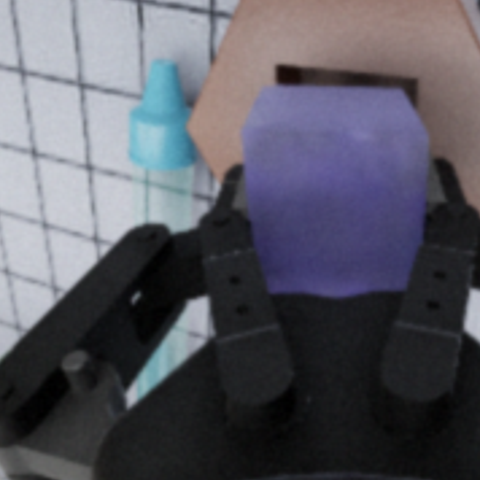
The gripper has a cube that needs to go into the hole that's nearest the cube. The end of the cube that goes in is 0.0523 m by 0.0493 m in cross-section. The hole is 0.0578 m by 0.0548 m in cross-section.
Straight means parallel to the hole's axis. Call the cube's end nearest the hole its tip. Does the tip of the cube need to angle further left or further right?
Further right

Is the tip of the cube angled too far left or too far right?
Too far left
